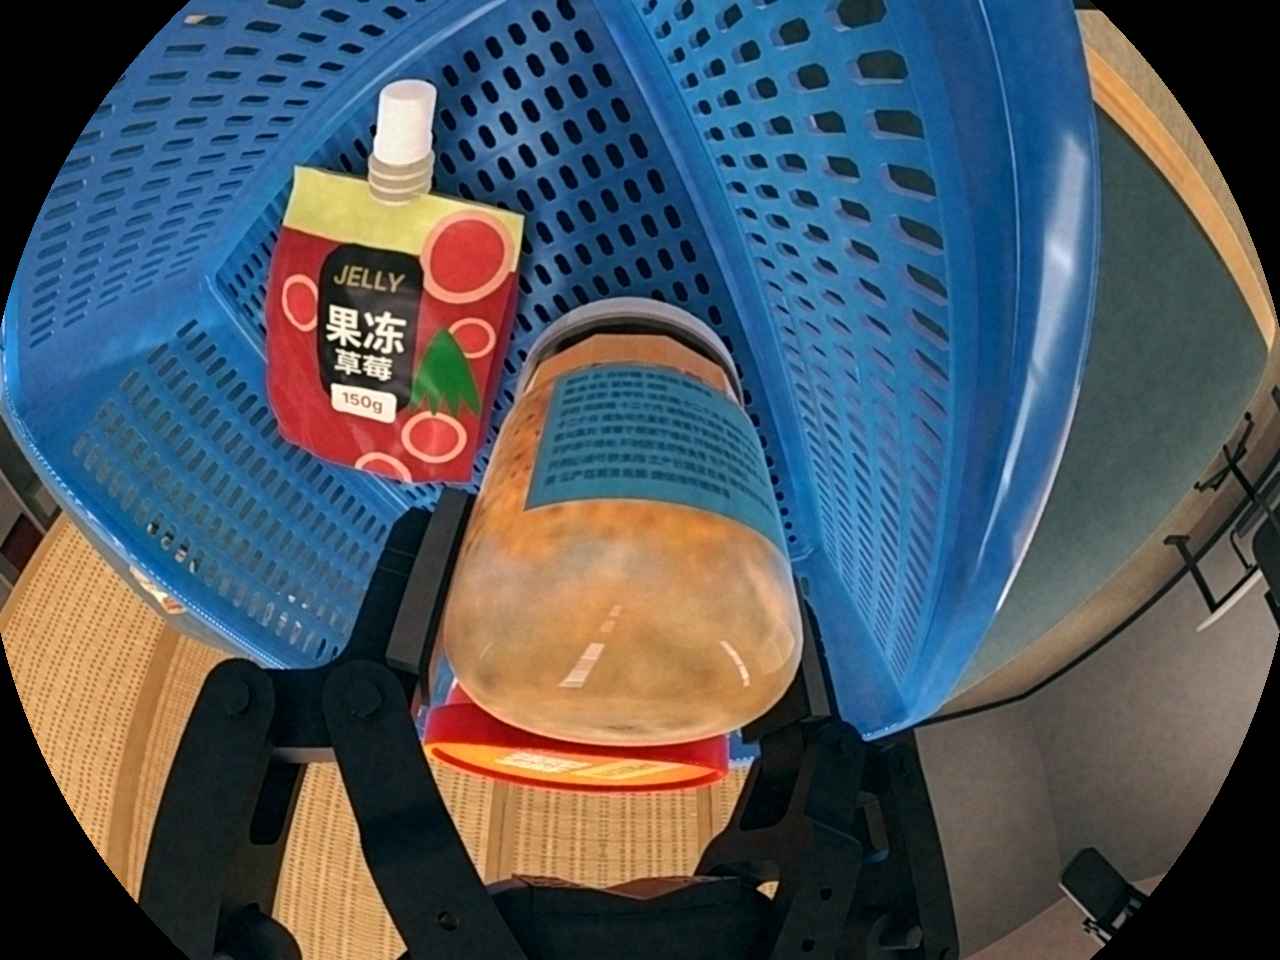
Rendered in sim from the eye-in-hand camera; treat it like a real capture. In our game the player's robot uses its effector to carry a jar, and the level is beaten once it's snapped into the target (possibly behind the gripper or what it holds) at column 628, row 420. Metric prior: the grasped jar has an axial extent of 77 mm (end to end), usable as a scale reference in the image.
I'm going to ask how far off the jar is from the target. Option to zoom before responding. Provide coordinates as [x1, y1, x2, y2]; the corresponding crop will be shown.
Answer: [240, 150, 930, 840]
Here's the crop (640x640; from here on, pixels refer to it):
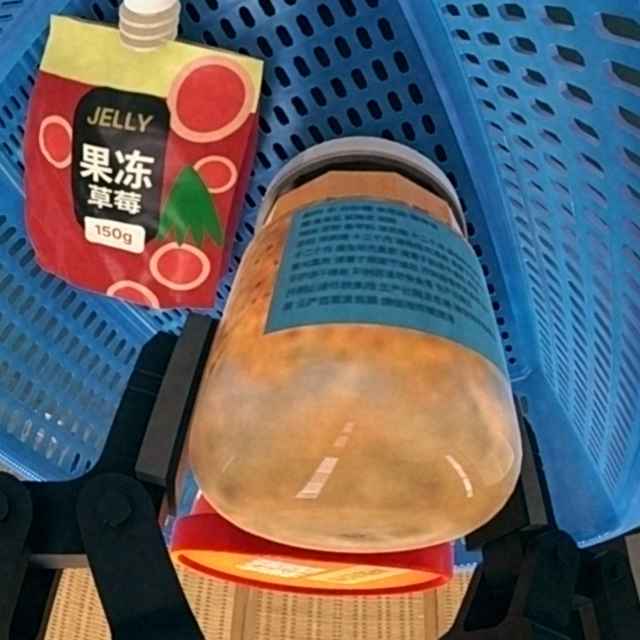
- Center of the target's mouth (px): (359, 251)
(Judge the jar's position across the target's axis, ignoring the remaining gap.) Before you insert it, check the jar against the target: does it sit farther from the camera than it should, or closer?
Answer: Closer
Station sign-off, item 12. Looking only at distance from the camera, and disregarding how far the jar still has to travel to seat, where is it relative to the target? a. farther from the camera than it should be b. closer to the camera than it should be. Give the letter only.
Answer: b
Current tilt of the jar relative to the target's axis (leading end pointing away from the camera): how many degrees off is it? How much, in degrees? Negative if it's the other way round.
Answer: -1
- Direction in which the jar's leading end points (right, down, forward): [0.01, -0.72, 0.69]
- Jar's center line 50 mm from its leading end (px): (356, 413)
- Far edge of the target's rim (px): (356, 319)
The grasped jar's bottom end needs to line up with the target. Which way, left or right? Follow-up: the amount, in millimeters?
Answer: Left, 0.6 mm
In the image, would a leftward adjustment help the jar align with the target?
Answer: Yes
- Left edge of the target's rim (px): (261, 247)
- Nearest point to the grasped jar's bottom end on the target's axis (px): (358, 273)
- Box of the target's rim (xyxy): [262, 160, 459, 319]
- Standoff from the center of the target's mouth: 10.9 mm
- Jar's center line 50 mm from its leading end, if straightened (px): (355, 410)
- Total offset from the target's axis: 4.1 mm
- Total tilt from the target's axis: 1°
